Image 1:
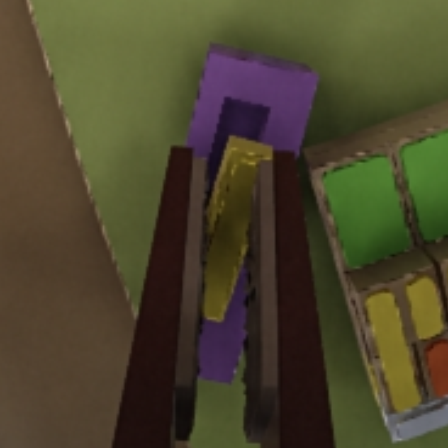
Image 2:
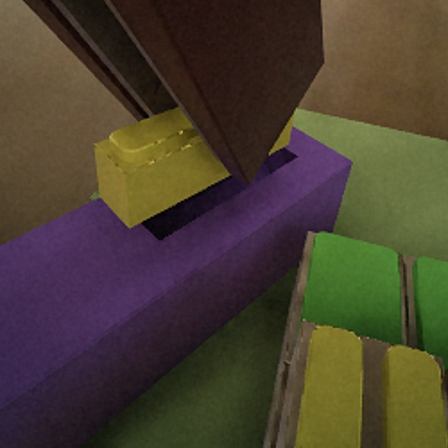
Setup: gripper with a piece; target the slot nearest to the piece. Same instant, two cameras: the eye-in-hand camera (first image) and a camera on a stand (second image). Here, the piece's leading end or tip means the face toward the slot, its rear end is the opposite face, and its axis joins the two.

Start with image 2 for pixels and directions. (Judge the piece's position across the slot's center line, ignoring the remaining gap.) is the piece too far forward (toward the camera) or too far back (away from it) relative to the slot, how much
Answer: too far forward, 4 mm

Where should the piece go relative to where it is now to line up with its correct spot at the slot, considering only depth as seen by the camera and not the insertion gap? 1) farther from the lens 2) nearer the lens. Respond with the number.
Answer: 1

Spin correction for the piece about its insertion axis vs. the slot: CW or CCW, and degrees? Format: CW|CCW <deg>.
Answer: CCW 3

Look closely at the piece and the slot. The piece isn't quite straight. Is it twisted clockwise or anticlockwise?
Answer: clockwise

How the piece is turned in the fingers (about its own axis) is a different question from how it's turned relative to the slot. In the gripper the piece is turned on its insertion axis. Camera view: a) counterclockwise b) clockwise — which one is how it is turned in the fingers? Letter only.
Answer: b

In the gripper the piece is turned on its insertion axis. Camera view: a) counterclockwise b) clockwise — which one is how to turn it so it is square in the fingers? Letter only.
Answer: a

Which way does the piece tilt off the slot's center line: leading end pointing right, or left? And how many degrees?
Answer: 1° right
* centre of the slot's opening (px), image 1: [226, 184]
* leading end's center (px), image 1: [225, 220]
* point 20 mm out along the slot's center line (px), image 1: [228, 217]
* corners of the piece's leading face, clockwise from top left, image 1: [230, 134], [272, 146], [221, 299], [181, 289]
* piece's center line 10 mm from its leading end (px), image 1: [226, 240]
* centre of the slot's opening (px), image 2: [220, 179]
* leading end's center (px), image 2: [203, 167]
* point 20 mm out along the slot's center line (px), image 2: [230, 78]
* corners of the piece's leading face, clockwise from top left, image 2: [99, 196], [257, 123], [288, 144], [129, 228]
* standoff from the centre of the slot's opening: 6 mm
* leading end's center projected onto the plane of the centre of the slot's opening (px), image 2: [201, 195]
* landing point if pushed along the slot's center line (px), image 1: [225, 210]
